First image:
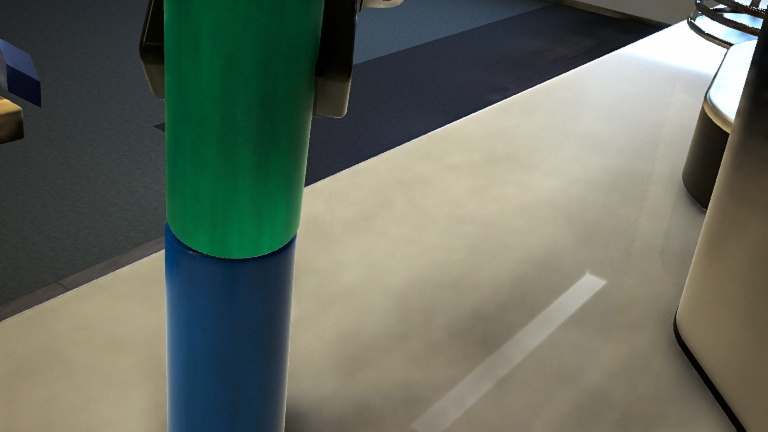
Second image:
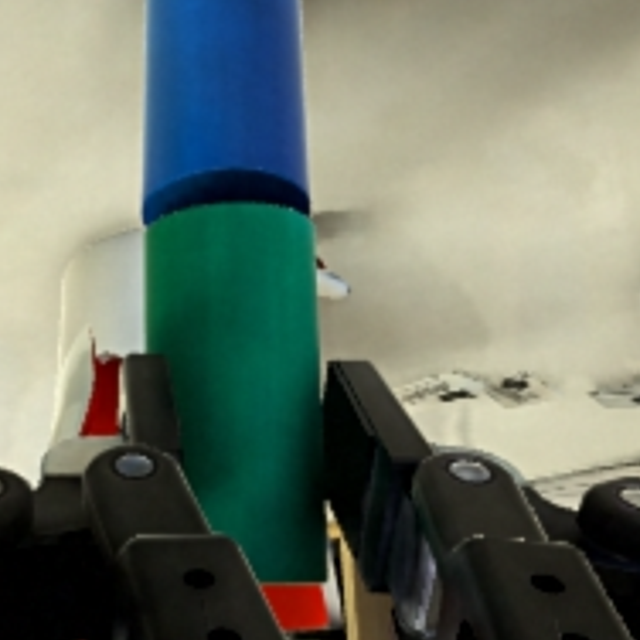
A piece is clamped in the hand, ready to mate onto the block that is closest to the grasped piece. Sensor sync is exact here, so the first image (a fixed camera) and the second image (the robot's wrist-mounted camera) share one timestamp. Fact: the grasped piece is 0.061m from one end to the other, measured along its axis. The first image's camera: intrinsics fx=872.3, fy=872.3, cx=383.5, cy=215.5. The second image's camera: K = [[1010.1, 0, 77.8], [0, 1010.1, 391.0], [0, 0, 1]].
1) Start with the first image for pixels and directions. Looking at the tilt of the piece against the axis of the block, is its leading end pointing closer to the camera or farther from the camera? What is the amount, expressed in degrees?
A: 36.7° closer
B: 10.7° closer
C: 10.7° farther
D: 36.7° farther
C
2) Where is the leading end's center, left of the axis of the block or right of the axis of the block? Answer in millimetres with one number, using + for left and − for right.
-0.5
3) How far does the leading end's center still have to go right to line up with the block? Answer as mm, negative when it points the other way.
-0.5
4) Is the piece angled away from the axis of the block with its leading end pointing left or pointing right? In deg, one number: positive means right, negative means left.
-1.0
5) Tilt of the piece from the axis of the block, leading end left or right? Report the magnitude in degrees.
1.0° left
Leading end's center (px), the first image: (234, 216)
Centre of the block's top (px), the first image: (231, 226)
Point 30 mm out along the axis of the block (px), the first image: (235, 101)
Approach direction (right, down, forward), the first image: [-0.10, 0.88, 0.46]
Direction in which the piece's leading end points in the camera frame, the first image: [-0.14, 0.78, 0.61]
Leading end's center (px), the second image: (228, 231)
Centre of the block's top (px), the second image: (225, 216)
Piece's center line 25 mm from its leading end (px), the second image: (231, 371)
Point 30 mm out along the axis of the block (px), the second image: (227, 374)
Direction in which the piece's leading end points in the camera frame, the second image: [0.00, -0.98, 0.18]
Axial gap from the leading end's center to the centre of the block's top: 2.8 mm
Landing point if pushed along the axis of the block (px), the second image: (227, 217)
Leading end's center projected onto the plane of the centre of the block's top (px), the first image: (233, 227)
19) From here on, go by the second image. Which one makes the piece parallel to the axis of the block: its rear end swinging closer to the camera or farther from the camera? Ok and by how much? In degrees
10.8° closer
